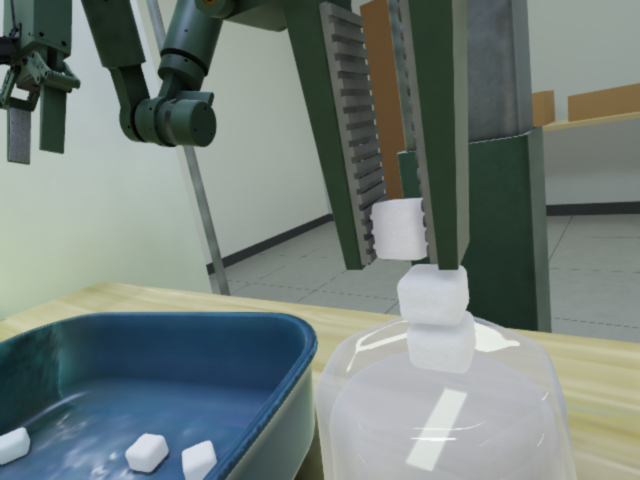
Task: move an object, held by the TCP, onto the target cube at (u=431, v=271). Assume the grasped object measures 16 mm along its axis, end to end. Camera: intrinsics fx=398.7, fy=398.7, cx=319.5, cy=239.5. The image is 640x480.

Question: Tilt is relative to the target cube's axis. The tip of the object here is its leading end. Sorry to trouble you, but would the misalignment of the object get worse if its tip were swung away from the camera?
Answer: No

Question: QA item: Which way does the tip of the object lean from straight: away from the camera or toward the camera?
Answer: The tip leans 6° toward the camera.

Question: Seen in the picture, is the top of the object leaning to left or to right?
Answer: right

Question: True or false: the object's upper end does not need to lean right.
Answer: true

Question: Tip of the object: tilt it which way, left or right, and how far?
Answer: 2° to the right

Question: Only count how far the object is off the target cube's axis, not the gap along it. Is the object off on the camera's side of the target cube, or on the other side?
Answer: the other side

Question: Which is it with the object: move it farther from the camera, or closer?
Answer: Move it closer to the camera, 5.0 mm.

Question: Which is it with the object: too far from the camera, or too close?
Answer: Too far from the camera, 5.0 mm.

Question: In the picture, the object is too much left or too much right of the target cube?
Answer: Too much left
